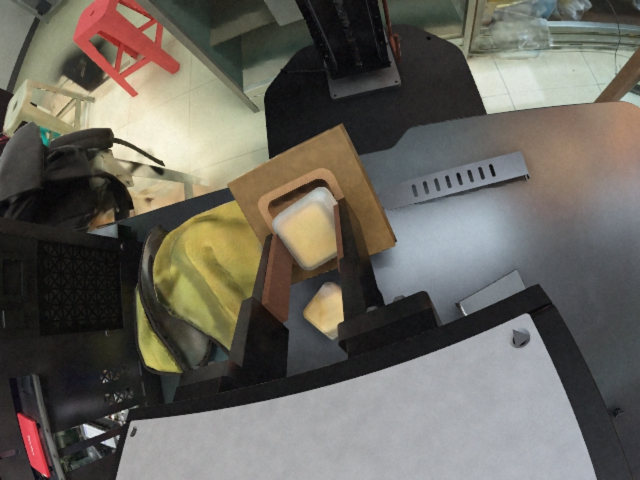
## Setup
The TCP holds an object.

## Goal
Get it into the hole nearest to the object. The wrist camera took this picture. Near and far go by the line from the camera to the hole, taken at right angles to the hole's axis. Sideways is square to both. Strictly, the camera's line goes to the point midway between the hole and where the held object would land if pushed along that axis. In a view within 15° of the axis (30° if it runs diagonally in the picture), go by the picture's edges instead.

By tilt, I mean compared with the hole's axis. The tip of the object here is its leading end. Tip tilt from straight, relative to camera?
4° away from the camera.

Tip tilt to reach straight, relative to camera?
4° toward the camera.

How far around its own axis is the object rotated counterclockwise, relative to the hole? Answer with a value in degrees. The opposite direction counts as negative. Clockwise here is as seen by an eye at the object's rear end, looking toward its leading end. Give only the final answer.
9

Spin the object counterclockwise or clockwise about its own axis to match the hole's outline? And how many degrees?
clockwise, 9°

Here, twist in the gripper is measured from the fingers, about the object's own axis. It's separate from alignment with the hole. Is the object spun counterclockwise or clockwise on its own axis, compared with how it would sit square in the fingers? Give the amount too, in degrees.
counterclockwise, 6°

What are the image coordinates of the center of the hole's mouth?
(309, 219)

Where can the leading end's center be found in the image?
(316, 226)

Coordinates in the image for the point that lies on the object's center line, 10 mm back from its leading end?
(313, 232)

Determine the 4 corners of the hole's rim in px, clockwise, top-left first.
(264, 203), (324, 175), (354, 236), (296, 259)

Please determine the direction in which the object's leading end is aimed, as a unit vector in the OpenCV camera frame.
[0.16, -0.35, 0.92]

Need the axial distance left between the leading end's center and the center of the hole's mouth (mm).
5.4 mm

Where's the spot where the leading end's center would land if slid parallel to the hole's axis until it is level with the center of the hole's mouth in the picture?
(318, 222)
